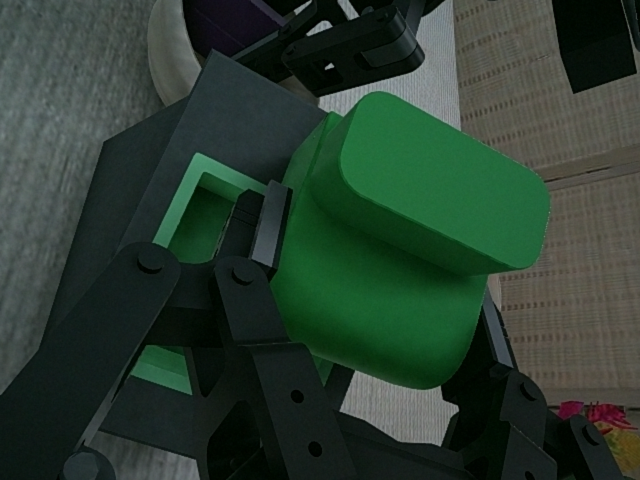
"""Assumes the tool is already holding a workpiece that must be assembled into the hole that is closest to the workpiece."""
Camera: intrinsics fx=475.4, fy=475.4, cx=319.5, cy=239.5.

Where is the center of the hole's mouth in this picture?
(252, 296)

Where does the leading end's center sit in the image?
(344, 268)

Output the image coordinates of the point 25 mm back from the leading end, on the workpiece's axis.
(376, 259)

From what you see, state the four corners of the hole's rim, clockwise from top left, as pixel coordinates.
(202, 170), (366, 248), (299, 416), (117, 353)

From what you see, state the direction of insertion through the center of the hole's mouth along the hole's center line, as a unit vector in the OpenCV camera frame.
[-0.31, 0.03, 0.95]

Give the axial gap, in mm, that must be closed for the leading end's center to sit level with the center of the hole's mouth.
Can't tell exactly when looking along the axis: roughly 1 to 19 mm. A side view would help.

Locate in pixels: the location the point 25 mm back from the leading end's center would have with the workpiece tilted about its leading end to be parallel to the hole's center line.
(374, 270)

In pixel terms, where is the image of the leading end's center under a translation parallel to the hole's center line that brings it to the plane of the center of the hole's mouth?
(337, 267)

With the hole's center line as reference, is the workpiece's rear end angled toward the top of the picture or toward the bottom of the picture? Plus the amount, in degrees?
Up, 8°

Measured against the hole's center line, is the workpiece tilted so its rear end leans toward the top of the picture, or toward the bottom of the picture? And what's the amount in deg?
Up, 8°

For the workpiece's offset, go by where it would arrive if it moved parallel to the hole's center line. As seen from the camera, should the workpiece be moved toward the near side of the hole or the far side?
near

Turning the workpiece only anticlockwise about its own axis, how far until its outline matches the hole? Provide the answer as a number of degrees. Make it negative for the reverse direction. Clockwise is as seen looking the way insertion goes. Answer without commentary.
-1
